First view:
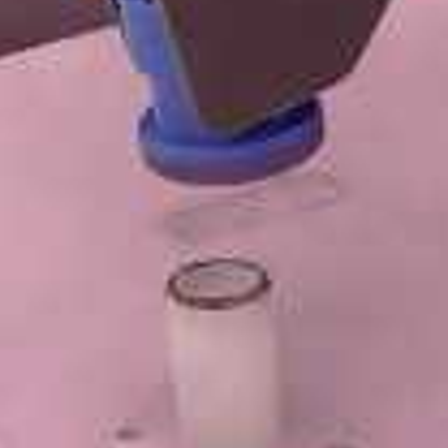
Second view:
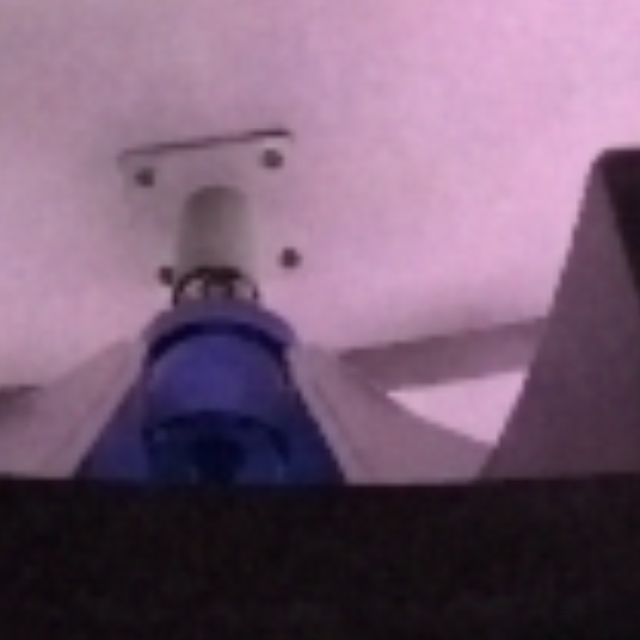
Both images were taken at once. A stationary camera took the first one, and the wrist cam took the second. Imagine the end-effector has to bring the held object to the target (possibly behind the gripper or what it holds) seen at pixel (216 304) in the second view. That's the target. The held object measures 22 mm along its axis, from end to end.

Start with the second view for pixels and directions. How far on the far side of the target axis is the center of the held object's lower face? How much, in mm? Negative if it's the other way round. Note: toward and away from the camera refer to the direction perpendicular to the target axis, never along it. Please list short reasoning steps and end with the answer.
The second view: leading end at (218, 354), target at (216, 304)
The first view: leading end at (234, 149), target at (217, 280)
Let g be the gap along the axis, d the offset away from the second view's camera, and s the offset to the right in the second view
s ≈ 0.2 mm
In the second view it looks 4.6 mm out along the axis: 0.58 g + 0.81 d = 4.6
In the first view it looks 10.1 mm out along the axis: 0.9 g - 0.14 d - 0.42 s = 10.1
Solving: g = 11.0 mm, d = -2.2 mm
Answer: -2.2

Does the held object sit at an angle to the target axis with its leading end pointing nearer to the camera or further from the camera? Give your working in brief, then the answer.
If it were straight, the held object would be seen about 37° from end-on
It's seen about 41° from end-on
Its rear end leans 41 - 37 = 4° further from the camera, so its leading end points nearer to the camera
Answer: nearer
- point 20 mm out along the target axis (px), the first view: (195, 49)
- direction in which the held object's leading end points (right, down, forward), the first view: [0.22, 0.91, 0.34]
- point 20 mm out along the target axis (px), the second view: (213, 437)
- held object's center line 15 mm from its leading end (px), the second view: (214, 471)
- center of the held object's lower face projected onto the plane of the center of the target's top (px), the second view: (219, 284)
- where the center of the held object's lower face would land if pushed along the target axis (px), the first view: (245, 275)
